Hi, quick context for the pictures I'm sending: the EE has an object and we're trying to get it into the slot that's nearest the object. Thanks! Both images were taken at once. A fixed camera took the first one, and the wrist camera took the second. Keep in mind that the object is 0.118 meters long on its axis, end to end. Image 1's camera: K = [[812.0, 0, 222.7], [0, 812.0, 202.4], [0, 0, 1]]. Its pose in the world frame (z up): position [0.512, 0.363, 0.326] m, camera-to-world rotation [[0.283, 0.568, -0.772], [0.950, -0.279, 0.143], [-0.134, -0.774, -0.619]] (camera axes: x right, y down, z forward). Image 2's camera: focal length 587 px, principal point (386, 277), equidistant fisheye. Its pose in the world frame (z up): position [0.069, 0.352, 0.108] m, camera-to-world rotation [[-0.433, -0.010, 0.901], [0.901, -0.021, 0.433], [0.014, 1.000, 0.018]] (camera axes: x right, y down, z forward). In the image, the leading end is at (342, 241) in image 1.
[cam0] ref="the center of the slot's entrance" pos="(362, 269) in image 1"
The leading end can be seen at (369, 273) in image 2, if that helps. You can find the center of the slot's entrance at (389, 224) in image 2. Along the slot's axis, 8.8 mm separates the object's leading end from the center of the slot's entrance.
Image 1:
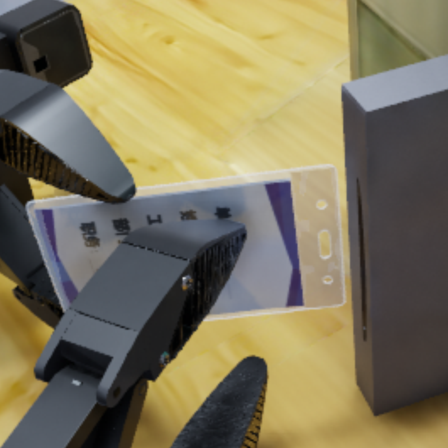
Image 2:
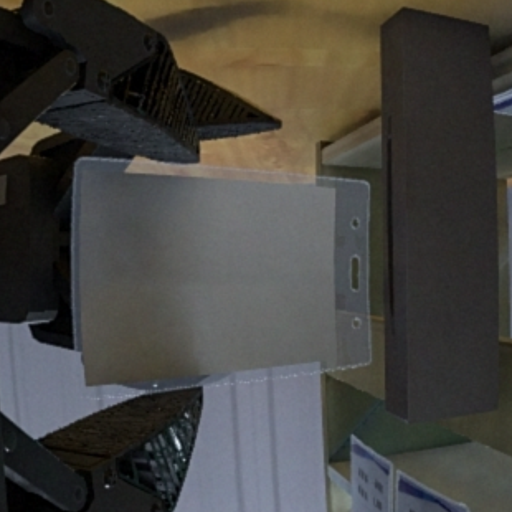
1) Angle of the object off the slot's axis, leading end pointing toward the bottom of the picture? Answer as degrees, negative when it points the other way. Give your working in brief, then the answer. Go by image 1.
Leading end at (342, 241)
50 mm back along its center line: (216, 255)
If it were straight, that would be at (221, 278)
The difference has a component of 24.1 px toward the top of the picture
At about 2.57 px/mm, that's 24.1 / 2.57 = 9.4 mm
Its back end leans asin(9.4 / 50) = 11° that way, so its leading end points toward the bottom of the picture
Answer: 11

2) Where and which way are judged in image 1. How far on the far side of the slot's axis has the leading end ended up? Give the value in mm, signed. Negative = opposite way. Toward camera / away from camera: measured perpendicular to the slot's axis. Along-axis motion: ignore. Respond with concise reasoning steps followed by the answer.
Image 1: leading end at (342, 241), slot at (362, 269)
Image 2: leading end at (369, 273), slot at (389, 224)
Let g be the gap along the axis, d the offset away from image 1's camera, and s the offset downward in image 1
s ≈ -13.1 mm
In image 1 it looks 4.2 mm out along the axis: 0.96 g + 0.28 d + 0.01 s = 4.2
In image 2 it looks 19.9 mm across the axis (down is positive): -0.76 d - 0.65 s = 19.9
Solving: g = 8.9 mm, d = -15.0 mm
Answer: -15.0

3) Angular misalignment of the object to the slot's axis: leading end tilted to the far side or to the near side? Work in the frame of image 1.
Near side
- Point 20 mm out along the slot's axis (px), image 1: (317, 283)
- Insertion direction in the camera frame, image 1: [0.95, -0.28, 0.14]
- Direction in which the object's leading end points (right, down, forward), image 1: [0.99, -0.12, -0.07]
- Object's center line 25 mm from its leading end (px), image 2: (319, 274)
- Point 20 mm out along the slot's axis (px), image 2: (344, 223)
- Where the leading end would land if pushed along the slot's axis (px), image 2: (389, 272)
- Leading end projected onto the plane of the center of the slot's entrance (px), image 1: (362, 234)

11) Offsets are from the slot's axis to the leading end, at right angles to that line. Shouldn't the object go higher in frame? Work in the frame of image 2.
Yes

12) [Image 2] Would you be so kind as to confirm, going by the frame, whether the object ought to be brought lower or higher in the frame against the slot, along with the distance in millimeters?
Higher, 19.9 mm
